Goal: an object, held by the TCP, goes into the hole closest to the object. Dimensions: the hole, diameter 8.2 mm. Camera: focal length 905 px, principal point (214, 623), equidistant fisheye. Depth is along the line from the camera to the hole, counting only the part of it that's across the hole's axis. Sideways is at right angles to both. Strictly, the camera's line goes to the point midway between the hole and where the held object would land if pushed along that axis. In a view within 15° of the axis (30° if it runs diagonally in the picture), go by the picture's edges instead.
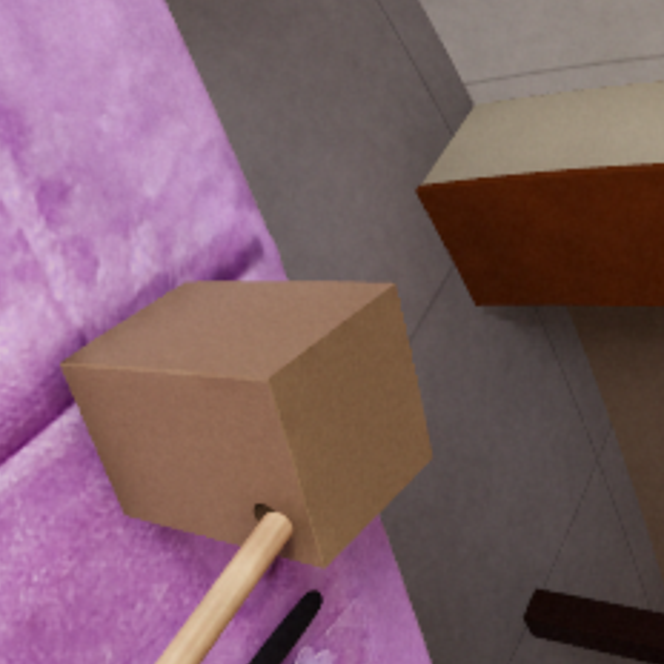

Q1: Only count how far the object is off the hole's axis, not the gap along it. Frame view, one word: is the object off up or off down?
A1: down
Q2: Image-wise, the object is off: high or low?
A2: Low
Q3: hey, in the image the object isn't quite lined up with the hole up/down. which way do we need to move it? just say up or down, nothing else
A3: up
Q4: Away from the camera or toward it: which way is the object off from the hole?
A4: toward
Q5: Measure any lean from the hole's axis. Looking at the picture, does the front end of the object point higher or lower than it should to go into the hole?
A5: higher
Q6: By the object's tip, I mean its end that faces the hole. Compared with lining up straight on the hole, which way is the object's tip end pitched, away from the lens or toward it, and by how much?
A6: Away from the lens, 5°
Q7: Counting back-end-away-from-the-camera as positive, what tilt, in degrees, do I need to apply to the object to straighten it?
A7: 5 degrees
